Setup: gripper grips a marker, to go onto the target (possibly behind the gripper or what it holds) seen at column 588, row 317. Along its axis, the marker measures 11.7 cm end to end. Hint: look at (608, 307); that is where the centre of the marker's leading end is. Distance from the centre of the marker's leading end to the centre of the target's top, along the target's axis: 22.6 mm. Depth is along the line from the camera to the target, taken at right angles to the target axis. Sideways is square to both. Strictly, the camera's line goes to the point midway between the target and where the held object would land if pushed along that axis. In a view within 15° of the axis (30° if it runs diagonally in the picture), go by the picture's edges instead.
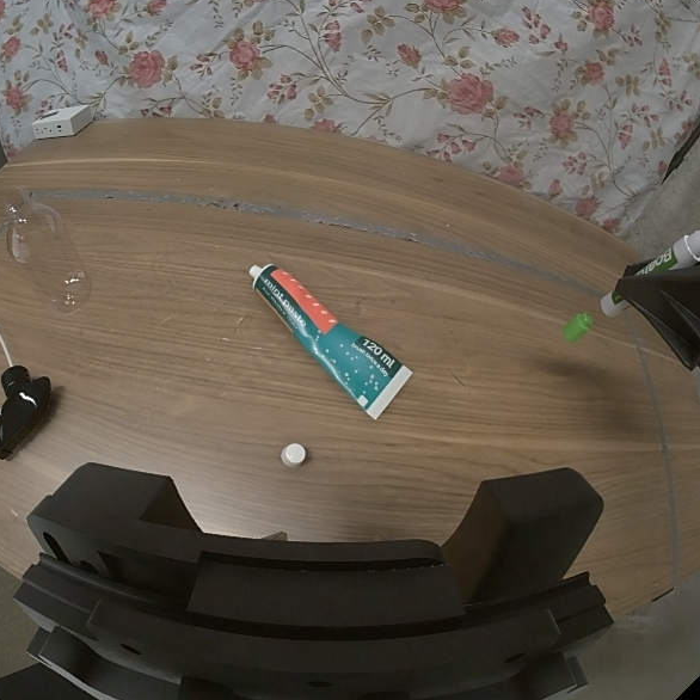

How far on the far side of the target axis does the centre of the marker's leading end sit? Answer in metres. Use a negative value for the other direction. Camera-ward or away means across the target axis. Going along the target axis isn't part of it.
-0.0038
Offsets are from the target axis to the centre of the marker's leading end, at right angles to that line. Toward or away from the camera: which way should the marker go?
Away from the camera
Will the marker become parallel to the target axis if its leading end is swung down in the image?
yes
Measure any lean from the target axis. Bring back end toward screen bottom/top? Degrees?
Toward screen top, 7°
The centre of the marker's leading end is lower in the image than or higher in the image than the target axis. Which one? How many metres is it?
0.0044 m lower
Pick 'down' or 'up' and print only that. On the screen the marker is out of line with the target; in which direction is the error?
down
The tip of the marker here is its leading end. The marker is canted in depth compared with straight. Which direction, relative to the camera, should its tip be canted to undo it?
Toward the camera
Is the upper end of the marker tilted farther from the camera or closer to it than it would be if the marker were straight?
closer
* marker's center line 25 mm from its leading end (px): (628, 293)
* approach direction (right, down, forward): [-0.17, 0.51, 0.84]
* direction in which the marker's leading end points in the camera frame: [-0.02, 0.32, 0.95]
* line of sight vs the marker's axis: 51°
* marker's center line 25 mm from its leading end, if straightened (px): (628, 288)
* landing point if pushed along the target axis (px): (590, 323)
